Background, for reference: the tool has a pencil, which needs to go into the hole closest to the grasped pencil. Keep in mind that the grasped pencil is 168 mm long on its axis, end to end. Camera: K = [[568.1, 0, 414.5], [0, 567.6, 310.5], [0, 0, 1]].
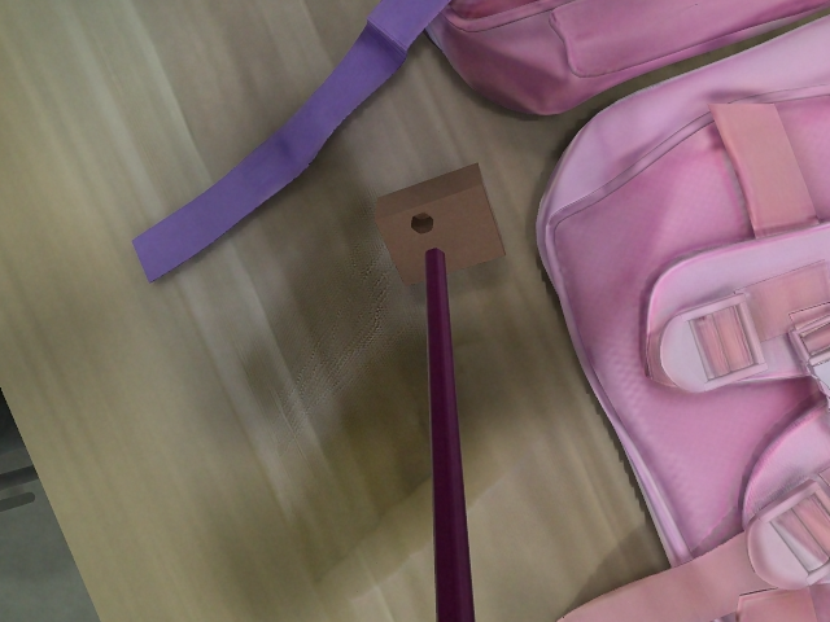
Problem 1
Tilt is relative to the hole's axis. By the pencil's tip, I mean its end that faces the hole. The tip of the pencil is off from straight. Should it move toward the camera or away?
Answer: away

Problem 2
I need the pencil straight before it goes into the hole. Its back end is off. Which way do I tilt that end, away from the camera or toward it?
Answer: Toward the camera.

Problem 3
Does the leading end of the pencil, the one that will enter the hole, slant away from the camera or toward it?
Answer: toward

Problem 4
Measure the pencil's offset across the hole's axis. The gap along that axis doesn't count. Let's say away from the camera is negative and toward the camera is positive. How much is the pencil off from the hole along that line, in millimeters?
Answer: +3.9 mm

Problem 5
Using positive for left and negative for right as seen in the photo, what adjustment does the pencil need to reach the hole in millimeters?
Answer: +4.4 mm

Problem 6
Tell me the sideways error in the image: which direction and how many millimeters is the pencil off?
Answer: Right, 4.4 mm
